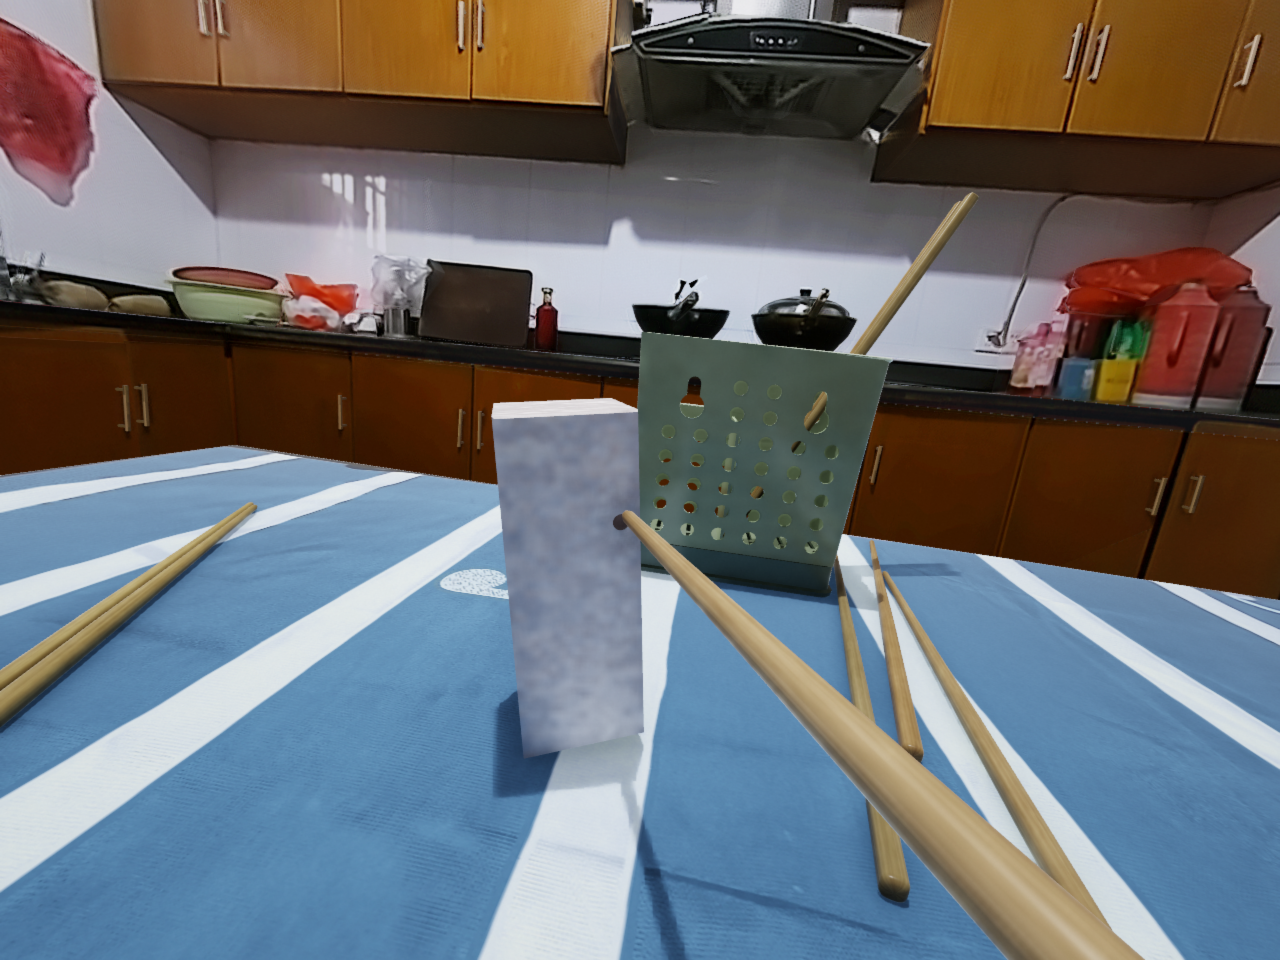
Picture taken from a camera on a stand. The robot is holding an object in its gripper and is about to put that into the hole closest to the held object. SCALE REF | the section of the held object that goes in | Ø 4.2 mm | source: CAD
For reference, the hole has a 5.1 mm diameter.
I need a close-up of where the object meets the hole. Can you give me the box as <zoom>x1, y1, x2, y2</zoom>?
<zoom>560, 480, 660, 580</zoom>
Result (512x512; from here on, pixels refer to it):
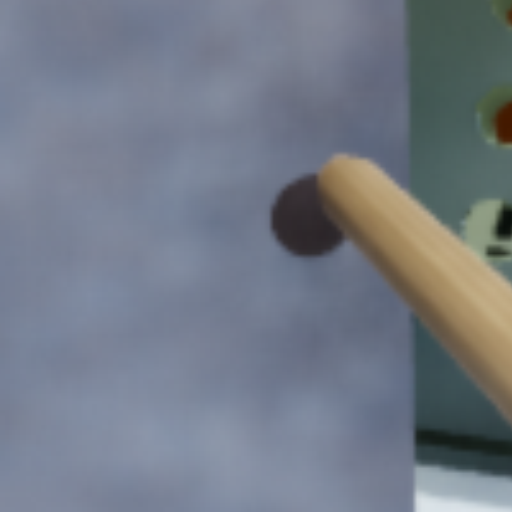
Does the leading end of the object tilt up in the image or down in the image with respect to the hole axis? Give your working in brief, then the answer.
Leading end at [340, 179]
20 mm back along its center line: [438, 277]
If it were straight, that would be at [434, 302]
The difference has a component of 24.4 px up in the image
At about 18.85 px/mm, that's 24.4 / 18.85 = 1.3 mm
Its tail end leans asin(1.3 / 20) = 4° that way, so its leading end points down in the image
=> down
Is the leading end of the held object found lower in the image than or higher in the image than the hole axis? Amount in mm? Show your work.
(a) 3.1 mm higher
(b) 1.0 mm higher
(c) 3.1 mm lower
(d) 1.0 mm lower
Leading end at [340, 179], hole at [313, 216]
Gap along the axis ≈ 2.8 mm
Pushed straight in, it lands at [328, 164]
Its miss has a component of 50.4 px up in the image
Scale that way ≈ 16.25 px/mm
Offset = 50.4 / 16.25 = 3.1 mm
=> a
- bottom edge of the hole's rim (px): [313, 257]
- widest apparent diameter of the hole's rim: 88 px
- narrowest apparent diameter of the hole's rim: 80 px
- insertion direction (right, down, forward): [-0.26, -0.24, 0.93]
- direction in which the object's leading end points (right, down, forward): [-0.27, -0.18, 0.95]
